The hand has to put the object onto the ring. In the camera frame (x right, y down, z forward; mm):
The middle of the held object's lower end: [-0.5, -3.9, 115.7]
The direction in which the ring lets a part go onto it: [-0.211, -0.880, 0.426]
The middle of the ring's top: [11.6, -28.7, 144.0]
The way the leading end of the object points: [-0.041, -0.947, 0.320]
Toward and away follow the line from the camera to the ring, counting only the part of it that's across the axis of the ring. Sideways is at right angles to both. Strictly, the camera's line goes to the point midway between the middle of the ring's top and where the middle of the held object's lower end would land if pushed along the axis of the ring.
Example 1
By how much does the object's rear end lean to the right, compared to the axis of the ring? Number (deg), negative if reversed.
-11

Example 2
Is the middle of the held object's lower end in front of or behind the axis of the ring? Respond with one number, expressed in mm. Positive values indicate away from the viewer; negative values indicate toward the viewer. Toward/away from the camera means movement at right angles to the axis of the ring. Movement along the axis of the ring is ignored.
-17.9

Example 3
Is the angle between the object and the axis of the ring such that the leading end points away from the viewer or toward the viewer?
toward

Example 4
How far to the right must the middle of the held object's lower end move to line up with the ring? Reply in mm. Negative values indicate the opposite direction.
+16.1
